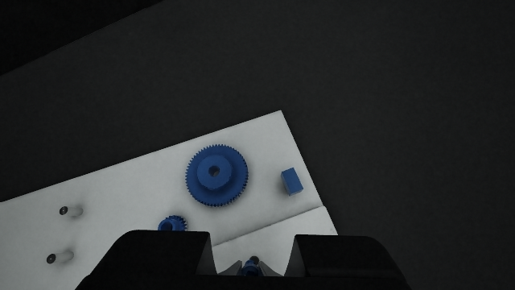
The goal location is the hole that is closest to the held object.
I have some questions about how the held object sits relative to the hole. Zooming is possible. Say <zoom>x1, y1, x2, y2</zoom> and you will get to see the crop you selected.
<zoom>200, 190, 300, 290</zoom>
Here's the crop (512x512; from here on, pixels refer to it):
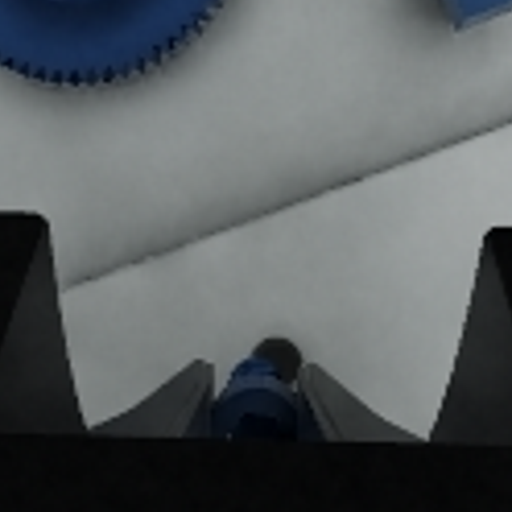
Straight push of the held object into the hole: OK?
No. Swing the held object's back end 3.6 deg to the left and 4.0 deg toward the top of the picture, pivoting on its leading end. Shift the held object 2.1 mm to the right. Then guide it straight in.
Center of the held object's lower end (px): (255, 386)
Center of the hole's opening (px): (275, 367)
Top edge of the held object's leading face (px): (255, 355)
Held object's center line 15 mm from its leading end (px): (253, 413)
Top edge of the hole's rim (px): (276, 337)
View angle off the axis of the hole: 8.1 deg
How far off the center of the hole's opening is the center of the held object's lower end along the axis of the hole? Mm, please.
Unclear when looking along the axis: roughly 0 to 20 mm. A look from the side would help.
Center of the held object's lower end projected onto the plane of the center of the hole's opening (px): (263, 369)
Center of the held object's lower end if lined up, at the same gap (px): (269, 385)
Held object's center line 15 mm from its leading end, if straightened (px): (246, 404)
